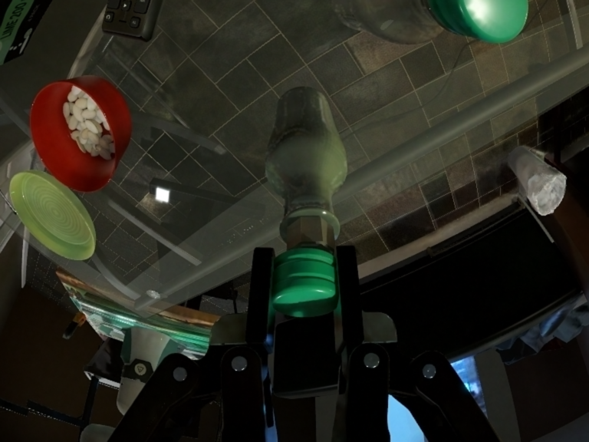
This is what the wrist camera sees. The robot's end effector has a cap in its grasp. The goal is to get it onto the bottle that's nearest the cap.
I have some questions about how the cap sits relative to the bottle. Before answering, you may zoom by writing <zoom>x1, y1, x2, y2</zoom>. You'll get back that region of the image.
<zoom>240, 220, 360, 340</zoom>
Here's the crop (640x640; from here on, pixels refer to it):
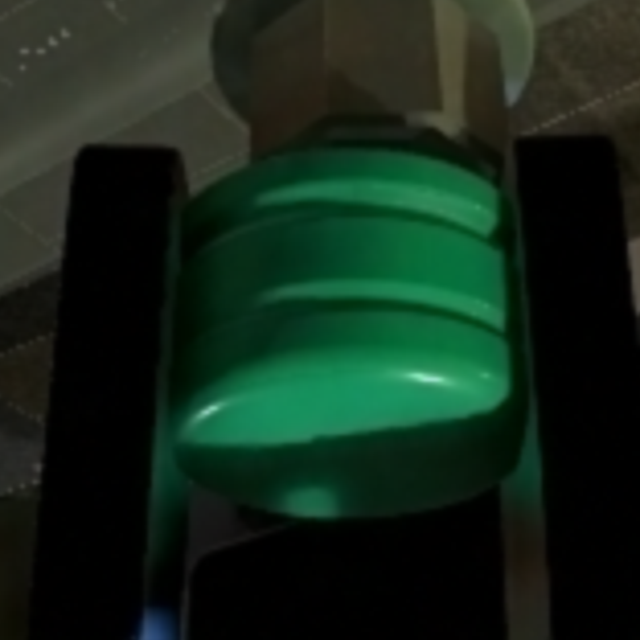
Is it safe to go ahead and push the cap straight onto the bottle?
No. Tilt the cap's back end 4.9° toward the camera, pivoting on its leading end. Shift the cap 2.5 mm right. Then slide it straight on.
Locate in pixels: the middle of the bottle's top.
(380, 200)
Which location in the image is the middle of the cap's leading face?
(347, 247)
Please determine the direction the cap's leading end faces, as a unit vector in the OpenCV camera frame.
[0.01, -0.75, 0.66]
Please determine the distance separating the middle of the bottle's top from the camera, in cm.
10.6 cm
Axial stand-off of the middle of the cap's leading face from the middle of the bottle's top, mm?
4.1 mm
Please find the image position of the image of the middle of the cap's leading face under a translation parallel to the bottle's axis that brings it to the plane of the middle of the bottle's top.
(346, 203)
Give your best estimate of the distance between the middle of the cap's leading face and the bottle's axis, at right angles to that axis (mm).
2.5
